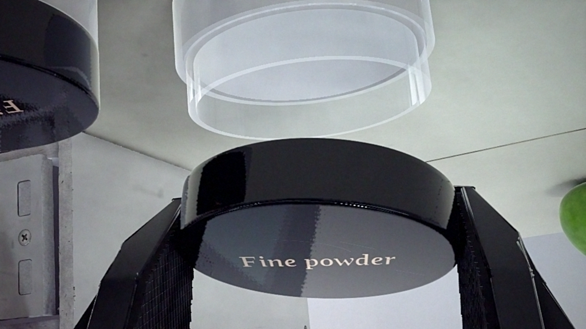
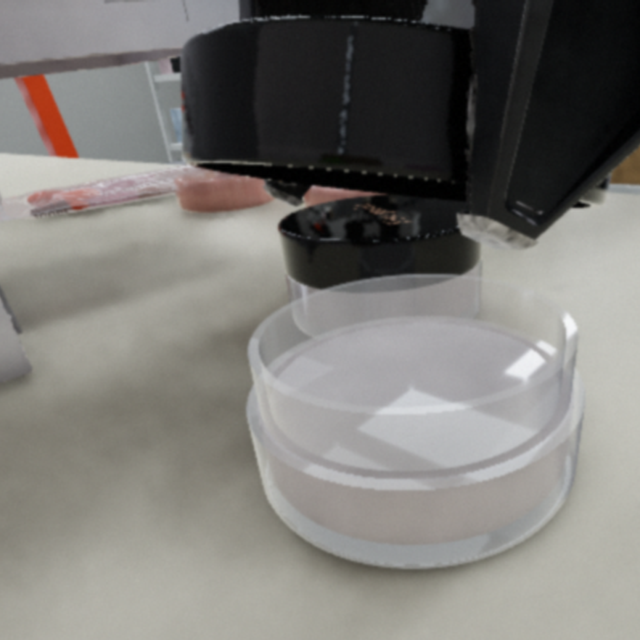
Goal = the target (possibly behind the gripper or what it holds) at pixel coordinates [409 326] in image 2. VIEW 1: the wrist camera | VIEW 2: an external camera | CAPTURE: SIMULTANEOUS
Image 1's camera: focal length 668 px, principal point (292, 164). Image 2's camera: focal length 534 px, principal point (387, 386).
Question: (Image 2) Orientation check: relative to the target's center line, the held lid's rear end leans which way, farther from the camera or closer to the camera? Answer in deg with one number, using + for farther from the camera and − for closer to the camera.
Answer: 12
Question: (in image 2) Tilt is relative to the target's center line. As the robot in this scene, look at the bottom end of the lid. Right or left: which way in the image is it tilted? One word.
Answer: left
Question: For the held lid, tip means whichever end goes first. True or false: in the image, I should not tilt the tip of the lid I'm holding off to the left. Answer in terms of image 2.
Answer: True
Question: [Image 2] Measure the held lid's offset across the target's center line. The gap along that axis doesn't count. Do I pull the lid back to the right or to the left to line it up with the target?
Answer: right
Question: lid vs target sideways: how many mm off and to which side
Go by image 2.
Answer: 1.1 mm, left
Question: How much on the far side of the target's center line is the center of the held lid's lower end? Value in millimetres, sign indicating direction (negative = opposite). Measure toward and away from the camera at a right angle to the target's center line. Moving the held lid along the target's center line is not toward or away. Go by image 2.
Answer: -0.2
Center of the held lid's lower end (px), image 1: (318, 203)
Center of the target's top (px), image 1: (309, 105)
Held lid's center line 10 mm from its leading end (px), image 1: (316, 252)
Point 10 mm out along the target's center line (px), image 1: (314, 153)
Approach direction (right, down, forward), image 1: [-0.09, -0.97, 0.24]
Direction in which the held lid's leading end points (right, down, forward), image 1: [0.05, -0.89, 0.46]
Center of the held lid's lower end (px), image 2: (395, 188)
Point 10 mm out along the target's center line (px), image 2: (406, 260)
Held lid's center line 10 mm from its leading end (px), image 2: (403, 103)
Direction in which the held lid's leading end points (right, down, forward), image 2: [-0.10, 0.95, 0.31]
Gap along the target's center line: 19.8 mm
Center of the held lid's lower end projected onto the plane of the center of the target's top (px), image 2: (402, 327)
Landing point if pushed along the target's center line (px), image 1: (308, 106)
